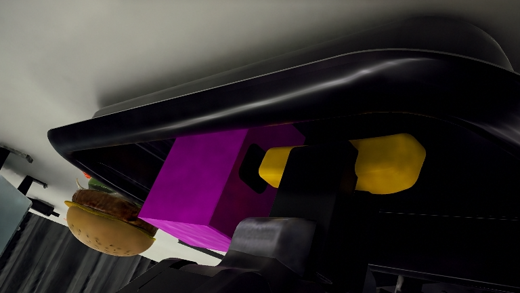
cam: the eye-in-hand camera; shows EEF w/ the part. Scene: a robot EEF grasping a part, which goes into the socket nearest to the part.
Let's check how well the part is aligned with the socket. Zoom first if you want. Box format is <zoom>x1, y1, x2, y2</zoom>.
<zoom>180, 70, 380, 270</zoom>
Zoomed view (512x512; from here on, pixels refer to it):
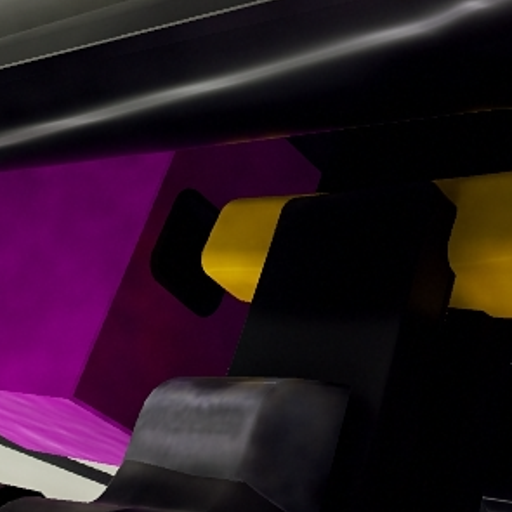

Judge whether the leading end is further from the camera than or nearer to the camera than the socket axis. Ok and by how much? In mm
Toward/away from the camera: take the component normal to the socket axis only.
Nearer, 4.2 mm

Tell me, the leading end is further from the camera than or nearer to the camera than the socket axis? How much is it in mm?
Nearer, 4.2 mm

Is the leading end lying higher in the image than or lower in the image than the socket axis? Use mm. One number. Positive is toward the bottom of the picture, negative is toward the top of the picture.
0.1

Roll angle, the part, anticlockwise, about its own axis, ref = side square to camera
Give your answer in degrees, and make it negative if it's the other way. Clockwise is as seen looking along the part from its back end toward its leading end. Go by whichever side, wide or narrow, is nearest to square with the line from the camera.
-33

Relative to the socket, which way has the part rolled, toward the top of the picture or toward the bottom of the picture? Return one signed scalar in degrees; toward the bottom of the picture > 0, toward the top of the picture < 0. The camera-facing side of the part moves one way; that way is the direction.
-2

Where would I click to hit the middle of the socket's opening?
[197, 252]

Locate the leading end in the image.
[225, 252]

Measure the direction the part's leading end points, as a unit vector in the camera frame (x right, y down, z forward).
[-0.70, 0.06, 0.71]

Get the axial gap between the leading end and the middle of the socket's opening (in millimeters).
9.8 mm

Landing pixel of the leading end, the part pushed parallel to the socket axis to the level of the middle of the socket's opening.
[176, 254]

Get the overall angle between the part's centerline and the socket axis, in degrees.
0 degrees
